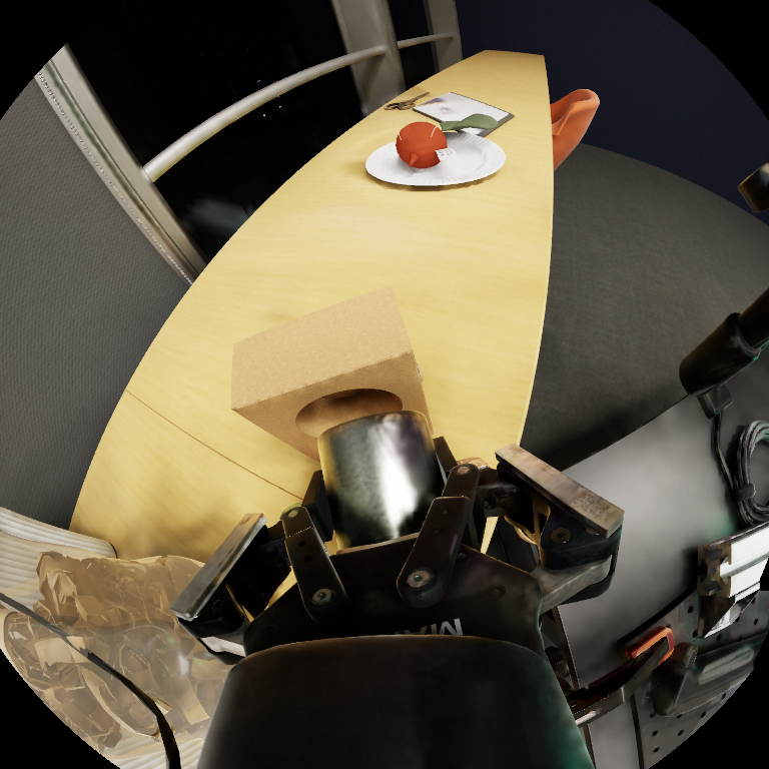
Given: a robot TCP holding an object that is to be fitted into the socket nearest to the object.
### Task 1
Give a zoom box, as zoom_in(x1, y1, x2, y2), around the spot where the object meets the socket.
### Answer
zoom_in(190, 300, 510, 620)
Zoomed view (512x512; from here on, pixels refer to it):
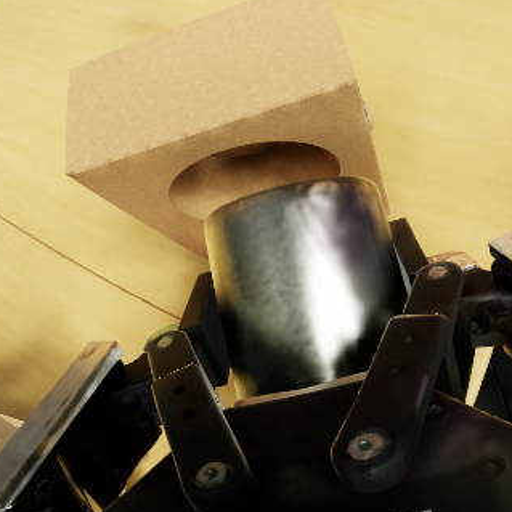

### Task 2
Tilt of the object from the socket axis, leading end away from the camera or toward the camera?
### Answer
toward

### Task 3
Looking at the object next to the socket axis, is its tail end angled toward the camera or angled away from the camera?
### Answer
away

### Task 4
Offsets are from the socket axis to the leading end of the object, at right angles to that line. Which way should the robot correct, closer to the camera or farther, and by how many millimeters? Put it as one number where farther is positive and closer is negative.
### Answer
+7.0 mm

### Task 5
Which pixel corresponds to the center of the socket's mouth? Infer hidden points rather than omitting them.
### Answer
(255, 187)

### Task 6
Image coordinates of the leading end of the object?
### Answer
(289, 202)

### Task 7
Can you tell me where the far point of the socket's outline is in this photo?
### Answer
(264, 217)

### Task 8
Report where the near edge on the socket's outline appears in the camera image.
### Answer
(244, 144)

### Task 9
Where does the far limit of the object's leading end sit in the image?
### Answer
(290, 217)

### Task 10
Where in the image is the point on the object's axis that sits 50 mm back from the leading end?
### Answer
(326, 355)

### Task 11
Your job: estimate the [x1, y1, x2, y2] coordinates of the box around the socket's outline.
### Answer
[168, 141, 339, 221]

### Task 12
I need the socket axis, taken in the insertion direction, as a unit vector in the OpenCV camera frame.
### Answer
[-0.22, -0.85, 0.48]

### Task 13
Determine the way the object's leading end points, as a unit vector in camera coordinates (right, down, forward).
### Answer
[-0.23, -0.92, 0.31]

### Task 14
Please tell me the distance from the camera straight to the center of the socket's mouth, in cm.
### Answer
17.6 cm

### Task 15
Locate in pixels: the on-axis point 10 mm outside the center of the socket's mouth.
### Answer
(260, 213)

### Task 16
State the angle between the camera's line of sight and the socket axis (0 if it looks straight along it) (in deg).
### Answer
66°

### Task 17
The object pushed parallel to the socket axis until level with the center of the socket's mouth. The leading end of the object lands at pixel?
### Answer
(283, 172)

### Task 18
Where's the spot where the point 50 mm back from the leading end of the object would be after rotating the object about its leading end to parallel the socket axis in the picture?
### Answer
(325, 356)
